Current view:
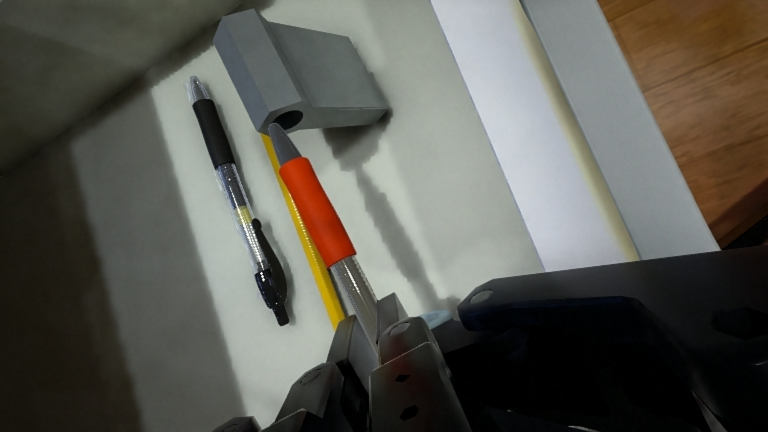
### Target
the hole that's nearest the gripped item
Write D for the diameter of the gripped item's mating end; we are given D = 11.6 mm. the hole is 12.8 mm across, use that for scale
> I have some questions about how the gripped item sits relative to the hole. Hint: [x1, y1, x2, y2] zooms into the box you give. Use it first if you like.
[190, 70, 340, 220]
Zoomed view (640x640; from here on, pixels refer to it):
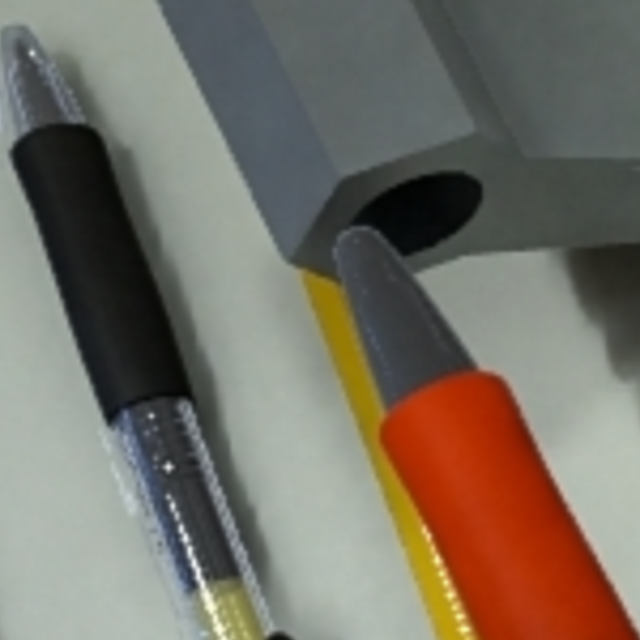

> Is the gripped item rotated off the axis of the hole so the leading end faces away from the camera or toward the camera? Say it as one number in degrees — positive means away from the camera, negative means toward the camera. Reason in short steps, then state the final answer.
Leading end at [354, 238]
30 mm back along its center line: [508, 540]
If it were straight, that would be at [507, 544]
The difference has a component of 2.6 px toward the camera
At about 3.6 px/mm, that's 2.6 / 3.6 = 0.7 mm
Its tail end leans asin(0.7 / 30) = 1° that way, so its leading end points away from the camera
Answer: 1

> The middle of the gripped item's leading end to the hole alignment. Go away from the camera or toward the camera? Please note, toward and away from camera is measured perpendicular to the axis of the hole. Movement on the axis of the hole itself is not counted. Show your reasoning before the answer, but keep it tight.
Leading end at [354, 238], hole at [415, 217]
Gap along the axis ≈ 0.8 mm
Pushed straight in, it lands at [351, 230]
Its miss has a component of 14.1 px toward the camera
Scale that way ≈ 5.73 px/mm
Offset = 14.1 / 5.73 = 2.5 mm
Answer: Away

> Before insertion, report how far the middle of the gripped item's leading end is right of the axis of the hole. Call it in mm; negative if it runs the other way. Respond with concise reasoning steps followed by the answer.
Leading end at [354, 238], hole at [415, 217]
Gap along the axis ≈ 0.8 mm
Pushed straight in, it lands at [351, 230]
Its miss has a component of 63.8 px left
Scale that way ≈ 11.76 px/mm
Offset = 63.8 / 11.76 = 5.4 mm
Answer: -5.4

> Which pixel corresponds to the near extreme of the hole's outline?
[400, 183]

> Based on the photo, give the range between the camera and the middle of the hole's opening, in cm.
15.4 cm

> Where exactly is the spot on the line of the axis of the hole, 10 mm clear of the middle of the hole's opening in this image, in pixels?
[464, 314]

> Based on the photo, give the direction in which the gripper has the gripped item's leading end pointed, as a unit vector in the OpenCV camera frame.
[-0.47, -0.86, 0.19]

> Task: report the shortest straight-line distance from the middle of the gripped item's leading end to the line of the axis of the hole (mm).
6.0 mm
